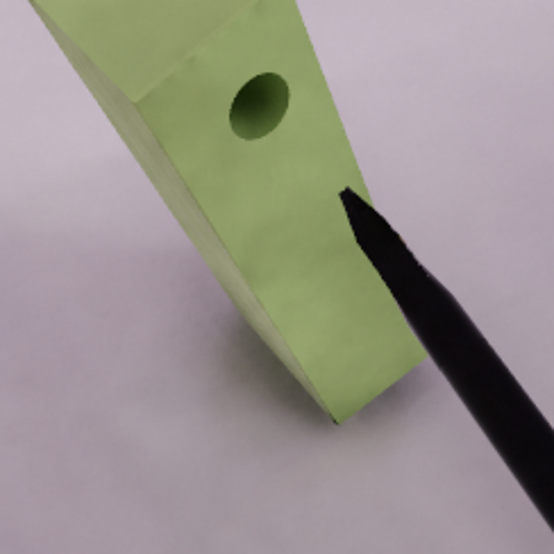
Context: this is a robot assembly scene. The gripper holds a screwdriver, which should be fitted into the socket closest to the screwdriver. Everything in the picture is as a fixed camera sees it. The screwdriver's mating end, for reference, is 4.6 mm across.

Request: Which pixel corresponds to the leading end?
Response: [345, 192]
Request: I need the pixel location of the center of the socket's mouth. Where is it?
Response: [259, 107]
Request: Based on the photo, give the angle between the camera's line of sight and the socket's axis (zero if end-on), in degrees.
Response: 43
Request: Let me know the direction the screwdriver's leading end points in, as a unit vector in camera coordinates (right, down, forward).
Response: [-0.36, -0.78, 0.51]
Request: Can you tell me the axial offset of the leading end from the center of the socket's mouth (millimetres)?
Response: 12.6
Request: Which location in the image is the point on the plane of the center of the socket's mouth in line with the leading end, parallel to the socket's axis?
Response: [277, 132]
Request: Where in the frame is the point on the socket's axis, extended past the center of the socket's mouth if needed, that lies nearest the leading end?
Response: [329, 167]
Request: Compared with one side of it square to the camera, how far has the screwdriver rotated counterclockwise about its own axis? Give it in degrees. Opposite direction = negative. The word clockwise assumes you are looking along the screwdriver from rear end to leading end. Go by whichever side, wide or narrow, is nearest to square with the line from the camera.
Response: 4
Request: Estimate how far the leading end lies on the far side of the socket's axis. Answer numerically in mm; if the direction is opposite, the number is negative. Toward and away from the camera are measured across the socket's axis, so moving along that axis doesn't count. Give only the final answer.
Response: 4.1
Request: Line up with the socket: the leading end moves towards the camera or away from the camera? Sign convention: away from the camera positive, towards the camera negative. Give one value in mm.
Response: -4.1
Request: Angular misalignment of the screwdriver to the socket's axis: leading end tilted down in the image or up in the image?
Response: Up
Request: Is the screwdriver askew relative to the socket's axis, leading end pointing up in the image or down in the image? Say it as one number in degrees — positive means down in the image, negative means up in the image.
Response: -9
